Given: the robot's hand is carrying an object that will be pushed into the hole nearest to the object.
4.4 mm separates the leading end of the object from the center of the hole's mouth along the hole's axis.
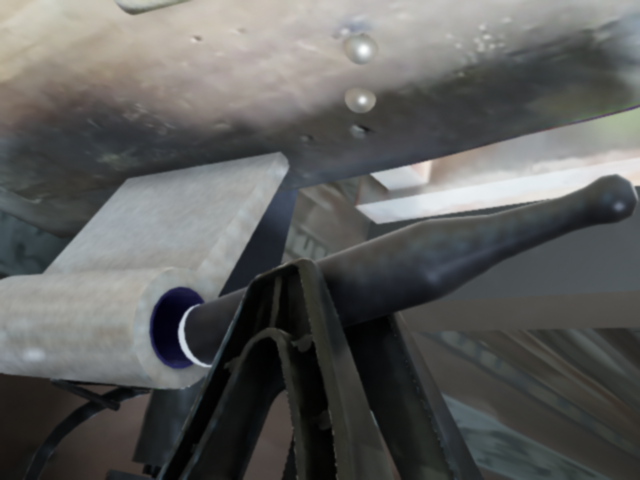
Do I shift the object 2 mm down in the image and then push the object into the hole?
No. That move goes the wrong way. Swing the object's rear end 14 degrees down in the image and 4 degrees away from the camera, pivoting on its leading end. Move the object 2 mm up in the image. Then push it straight in.

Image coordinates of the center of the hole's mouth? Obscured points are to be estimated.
(181, 327)

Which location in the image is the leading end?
(197, 338)

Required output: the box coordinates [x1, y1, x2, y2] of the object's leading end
[174, 310, 219, 366]

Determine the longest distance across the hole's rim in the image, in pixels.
74

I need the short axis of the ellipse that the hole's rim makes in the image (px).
55

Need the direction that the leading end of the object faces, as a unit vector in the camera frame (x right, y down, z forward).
[-0.75, 0.30, 0.58]

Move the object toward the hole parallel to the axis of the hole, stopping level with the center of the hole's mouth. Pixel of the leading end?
(182, 337)
